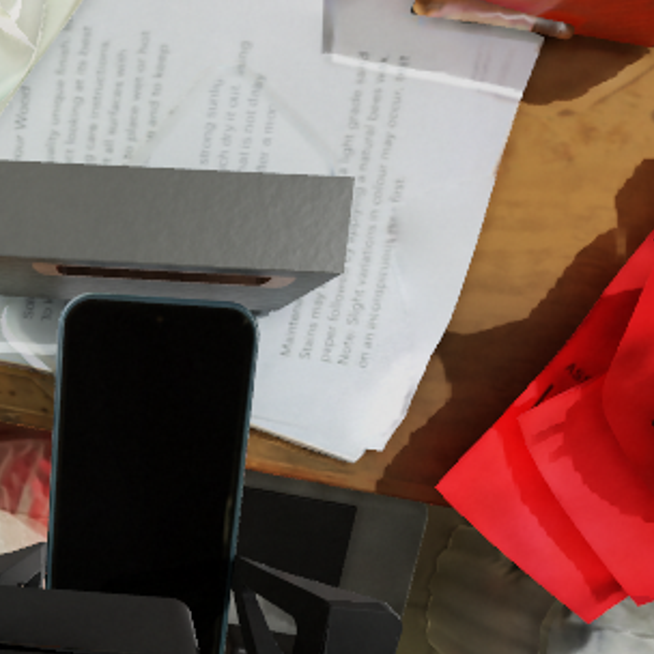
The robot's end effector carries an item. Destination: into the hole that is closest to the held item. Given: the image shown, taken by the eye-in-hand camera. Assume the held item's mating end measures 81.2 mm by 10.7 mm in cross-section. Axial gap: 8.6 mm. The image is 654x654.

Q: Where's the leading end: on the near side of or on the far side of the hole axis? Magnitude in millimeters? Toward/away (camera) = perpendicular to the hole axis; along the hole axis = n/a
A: Can't tell exactly from this view: probably between 5 mm to the near side and 9 mm to the far side. A closer look or another angle would help.
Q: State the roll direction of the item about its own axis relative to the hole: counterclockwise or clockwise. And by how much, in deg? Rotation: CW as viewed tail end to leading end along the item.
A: clockwise, 1°
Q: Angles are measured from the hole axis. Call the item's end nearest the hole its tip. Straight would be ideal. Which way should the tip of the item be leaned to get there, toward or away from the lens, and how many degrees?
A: Away from the lens, 2°
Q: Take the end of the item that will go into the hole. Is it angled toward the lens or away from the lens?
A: Toward the lens
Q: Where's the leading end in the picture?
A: [160, 297]
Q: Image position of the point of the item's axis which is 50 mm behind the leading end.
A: [150, 420]
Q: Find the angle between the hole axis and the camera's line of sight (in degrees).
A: 76°
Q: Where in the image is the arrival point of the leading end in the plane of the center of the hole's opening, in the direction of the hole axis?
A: [161, 275]
